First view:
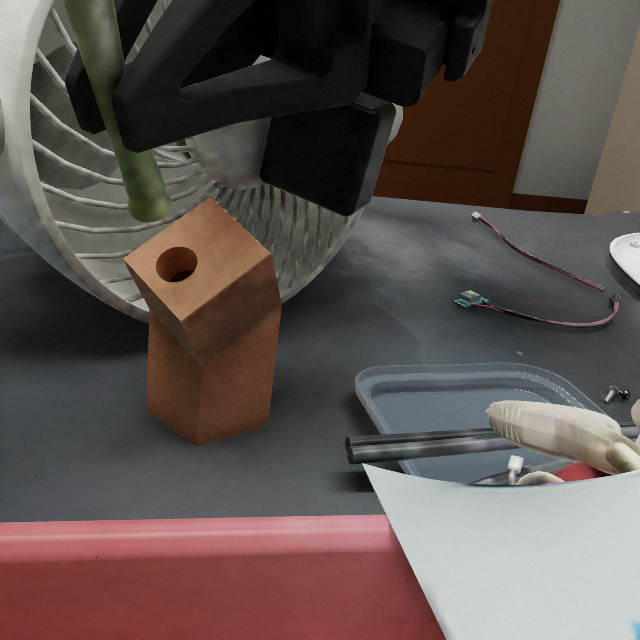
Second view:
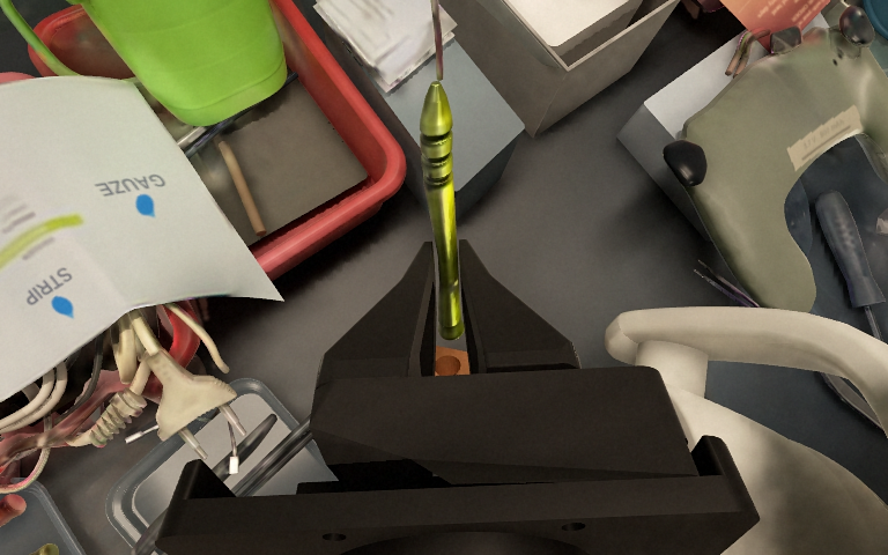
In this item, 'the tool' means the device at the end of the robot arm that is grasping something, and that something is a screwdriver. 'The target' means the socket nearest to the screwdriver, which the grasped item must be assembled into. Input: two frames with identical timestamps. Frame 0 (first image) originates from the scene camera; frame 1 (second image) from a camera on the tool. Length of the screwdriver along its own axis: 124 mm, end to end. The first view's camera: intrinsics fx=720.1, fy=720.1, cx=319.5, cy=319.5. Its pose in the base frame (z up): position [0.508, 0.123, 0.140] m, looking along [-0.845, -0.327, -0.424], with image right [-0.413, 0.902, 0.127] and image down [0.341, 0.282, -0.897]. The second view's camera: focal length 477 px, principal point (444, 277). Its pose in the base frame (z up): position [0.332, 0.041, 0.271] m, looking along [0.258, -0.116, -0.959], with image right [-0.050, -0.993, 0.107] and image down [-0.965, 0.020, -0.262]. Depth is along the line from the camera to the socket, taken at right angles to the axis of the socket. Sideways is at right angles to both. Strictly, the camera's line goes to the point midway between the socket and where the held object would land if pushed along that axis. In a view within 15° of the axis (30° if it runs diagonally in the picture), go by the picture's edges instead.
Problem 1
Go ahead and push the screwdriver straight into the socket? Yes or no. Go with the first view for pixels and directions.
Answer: No. Tilt the screwdriver's back end 5° left and 3° to the near side, pivoting on its leading end. Shift the screwdriver 3.2 mm to the near side. Then guide it straight in.
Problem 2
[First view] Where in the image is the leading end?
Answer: (152, 210)
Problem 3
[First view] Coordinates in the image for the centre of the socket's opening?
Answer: (176, 264)
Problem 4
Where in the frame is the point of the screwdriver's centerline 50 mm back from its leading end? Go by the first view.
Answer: (103, 41)
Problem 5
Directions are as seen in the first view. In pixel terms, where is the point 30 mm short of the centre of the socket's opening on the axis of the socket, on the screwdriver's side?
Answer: (149, 199)
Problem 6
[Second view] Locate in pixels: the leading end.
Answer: (451, 331)
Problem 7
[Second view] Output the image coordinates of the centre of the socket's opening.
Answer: (447, 365)
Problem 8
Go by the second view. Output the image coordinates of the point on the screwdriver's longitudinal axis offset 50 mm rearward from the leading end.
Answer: (442, 233)
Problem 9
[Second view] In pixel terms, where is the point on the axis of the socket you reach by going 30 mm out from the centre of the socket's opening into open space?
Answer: (442, 313)
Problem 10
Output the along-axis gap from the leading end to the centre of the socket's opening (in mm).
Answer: 21.7 mm
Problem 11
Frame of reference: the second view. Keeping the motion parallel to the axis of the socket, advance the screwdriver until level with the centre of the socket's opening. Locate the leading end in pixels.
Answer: (453, 368)
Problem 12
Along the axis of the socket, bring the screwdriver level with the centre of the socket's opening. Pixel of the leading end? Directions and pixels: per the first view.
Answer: (171, 256)
